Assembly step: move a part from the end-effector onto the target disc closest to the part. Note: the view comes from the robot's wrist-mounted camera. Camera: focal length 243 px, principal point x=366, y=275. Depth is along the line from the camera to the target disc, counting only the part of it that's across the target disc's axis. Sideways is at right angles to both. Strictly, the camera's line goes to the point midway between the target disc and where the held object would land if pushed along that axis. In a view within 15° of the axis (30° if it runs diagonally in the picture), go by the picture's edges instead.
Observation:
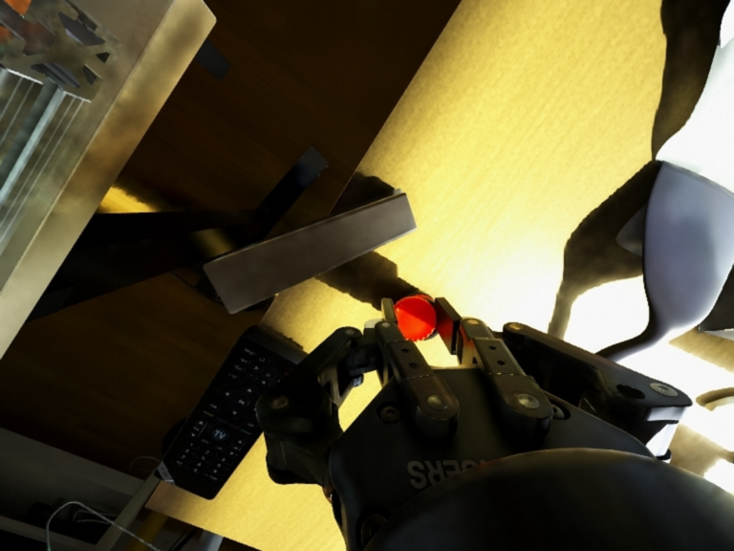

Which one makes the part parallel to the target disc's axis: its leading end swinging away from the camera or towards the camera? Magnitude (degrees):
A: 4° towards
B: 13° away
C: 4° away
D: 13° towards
A
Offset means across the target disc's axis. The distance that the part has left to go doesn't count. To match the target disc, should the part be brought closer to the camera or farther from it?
Farther
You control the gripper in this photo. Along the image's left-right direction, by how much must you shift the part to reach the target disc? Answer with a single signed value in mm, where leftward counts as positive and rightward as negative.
-5.7 mm
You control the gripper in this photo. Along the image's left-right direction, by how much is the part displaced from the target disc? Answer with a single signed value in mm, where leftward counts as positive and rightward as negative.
+5.7 mm
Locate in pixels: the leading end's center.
x=411, y=317
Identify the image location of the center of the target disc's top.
x=422, y=321
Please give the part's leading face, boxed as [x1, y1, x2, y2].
[389, 295, 434, 338]
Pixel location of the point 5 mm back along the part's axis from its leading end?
x=413, y=320
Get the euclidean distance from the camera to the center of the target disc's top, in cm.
18.3 cm
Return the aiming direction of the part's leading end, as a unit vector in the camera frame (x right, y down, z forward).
[-0.01, -0.21, 0.98]
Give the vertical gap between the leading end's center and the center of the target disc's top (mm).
2.6
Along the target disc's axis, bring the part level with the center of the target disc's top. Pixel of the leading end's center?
x=411, y=315
